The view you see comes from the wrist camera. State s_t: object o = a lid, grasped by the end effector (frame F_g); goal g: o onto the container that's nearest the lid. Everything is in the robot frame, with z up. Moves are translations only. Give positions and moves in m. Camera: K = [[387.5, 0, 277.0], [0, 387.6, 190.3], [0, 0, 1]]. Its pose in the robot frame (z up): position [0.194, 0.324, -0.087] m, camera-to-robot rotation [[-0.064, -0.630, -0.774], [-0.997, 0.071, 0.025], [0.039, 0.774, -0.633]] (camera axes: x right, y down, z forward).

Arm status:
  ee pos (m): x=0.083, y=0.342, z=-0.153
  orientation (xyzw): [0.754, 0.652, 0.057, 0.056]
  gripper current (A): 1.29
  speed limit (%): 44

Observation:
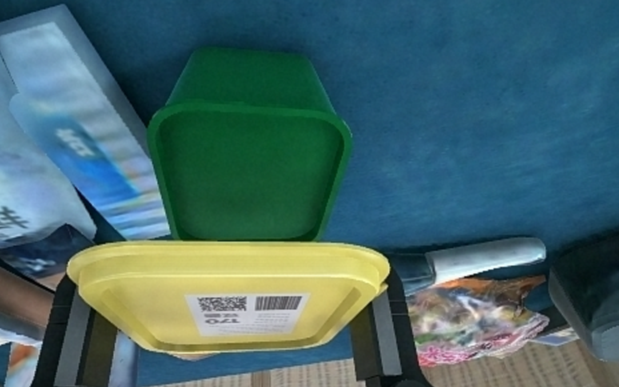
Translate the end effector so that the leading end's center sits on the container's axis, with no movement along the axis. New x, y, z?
x=0.073, y=0.340, z=-0.153
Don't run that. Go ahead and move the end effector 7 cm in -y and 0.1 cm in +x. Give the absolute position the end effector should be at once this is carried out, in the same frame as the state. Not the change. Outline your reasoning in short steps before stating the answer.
Now at x=0.083, y=0.342, z=-0.153
Move by x=0.001, y=-0.070, z=0.000
x: 0.083 + 0.001 = 0.084
y: 0.342 - 0.070 = 0.272
z: -0.153 + 0.000 = -0.153
So: x=0.084, y=0.272, z=-0.153
